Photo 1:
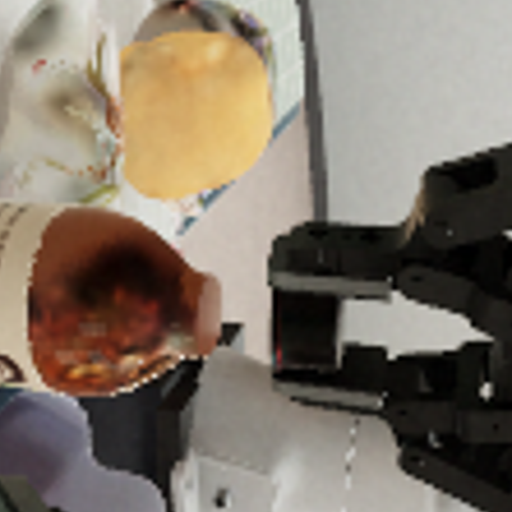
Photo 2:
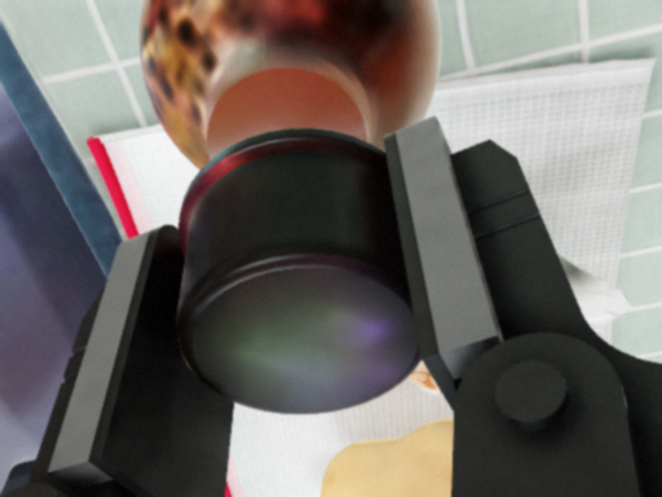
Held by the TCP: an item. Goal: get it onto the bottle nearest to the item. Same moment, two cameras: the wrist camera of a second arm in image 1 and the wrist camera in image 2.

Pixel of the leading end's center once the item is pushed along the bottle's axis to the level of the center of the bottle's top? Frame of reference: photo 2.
[302, 154]
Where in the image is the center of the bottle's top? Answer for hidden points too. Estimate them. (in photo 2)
[287, 145]
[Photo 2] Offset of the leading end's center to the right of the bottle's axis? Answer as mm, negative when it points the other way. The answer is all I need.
2.6
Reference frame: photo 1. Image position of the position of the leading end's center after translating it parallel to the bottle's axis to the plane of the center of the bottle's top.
[212, 306]
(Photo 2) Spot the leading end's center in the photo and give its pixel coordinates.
[302, 229]
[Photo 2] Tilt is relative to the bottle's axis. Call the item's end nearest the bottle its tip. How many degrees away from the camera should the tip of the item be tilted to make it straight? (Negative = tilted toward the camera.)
7°
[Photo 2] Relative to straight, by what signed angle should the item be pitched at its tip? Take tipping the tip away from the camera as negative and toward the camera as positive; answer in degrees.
-7°
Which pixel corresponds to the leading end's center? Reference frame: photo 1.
[277, 315]
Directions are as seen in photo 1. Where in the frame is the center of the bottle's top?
[210, 315]
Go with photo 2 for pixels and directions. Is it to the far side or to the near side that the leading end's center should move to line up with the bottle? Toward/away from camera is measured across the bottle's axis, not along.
Near side
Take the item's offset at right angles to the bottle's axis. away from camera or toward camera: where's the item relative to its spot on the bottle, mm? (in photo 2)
away from camera, 1.6 mm
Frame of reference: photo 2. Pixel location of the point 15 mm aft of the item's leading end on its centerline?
[305, 309]
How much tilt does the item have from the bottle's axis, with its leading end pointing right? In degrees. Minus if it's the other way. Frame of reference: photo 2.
-2
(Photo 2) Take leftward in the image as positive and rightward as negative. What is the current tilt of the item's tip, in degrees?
2°
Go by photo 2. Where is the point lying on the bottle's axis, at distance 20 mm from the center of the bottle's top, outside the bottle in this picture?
[283, 211]
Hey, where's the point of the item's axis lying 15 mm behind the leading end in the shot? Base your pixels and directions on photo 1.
[323, 318]
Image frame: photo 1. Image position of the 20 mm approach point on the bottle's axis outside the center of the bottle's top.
[269, 323]
